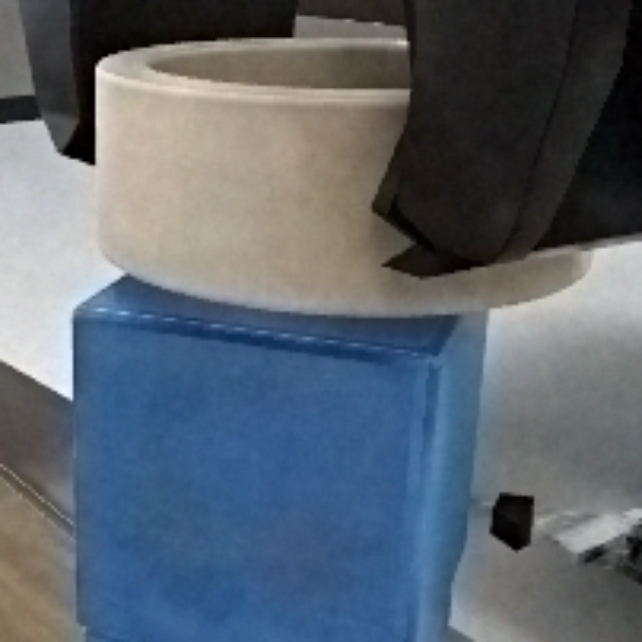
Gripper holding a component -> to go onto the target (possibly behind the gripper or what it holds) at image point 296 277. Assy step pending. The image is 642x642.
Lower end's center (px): (336, 245)
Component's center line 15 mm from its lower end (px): (346, 65)
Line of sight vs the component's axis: 76°
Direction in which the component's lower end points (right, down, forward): [0.00, 0.95, 0.32]
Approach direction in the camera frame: [0.01, 0.94, 0.33]
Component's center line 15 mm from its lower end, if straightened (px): (346, 66)
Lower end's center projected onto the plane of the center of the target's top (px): (334, 278)
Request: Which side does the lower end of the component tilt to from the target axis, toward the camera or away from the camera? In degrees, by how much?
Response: Toward, 1°
